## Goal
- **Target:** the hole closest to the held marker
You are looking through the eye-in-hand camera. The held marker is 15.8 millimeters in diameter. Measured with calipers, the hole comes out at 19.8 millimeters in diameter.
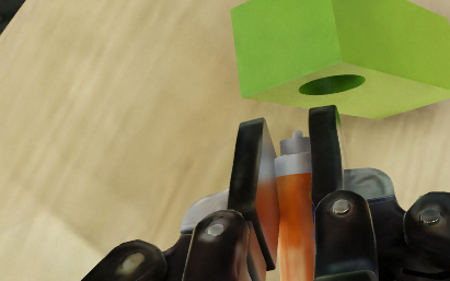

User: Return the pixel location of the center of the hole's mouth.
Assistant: (331, 85)
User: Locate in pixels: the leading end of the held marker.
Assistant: (297, 129)
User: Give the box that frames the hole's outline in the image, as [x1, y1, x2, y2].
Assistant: [298, 74, 365, 95]
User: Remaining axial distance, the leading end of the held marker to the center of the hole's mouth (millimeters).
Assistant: 11.1 mm
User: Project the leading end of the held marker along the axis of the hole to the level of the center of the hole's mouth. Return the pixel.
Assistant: (292, 92)
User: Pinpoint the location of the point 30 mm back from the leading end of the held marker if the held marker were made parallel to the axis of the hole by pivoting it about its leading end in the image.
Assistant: (313, 237)
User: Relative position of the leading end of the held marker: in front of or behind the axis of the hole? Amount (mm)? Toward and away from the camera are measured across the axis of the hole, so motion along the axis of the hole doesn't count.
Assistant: Behind, 1.0 mm
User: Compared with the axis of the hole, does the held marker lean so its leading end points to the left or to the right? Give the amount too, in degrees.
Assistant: Right, 4°
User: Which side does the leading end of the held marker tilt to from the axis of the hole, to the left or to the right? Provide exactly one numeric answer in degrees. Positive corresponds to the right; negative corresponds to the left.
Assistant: 4
